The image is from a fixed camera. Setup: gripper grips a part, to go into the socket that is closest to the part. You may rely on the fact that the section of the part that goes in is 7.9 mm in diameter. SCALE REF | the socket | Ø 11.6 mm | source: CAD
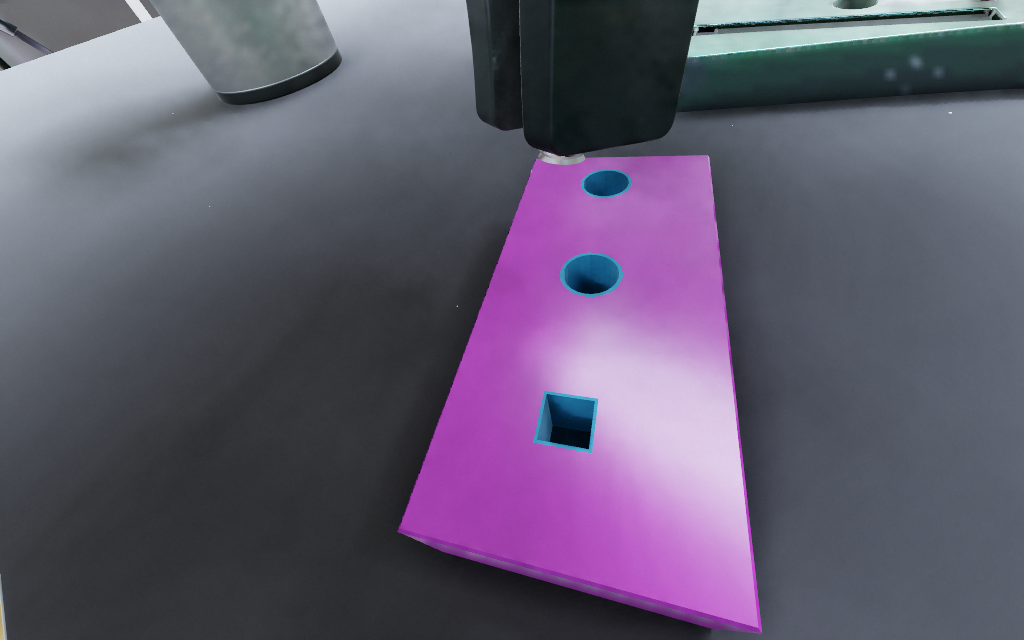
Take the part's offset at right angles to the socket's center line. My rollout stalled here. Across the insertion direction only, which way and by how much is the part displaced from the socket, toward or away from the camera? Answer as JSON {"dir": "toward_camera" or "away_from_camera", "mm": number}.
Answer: {"dir": "away_from_camera", "mm": 3}
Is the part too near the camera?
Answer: No
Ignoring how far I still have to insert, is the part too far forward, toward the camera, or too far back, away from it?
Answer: It's too far back.
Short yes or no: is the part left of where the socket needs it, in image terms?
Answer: Yes
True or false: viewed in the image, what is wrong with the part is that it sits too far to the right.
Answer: False
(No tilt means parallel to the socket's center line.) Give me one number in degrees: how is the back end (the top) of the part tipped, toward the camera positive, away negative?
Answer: -12°
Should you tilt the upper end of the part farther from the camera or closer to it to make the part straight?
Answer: closer
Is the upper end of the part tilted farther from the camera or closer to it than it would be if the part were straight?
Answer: farther
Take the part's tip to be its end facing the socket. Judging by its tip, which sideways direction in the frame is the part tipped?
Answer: Left
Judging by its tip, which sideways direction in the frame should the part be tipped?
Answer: Right
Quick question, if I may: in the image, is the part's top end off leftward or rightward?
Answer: It is off 8° rightward.
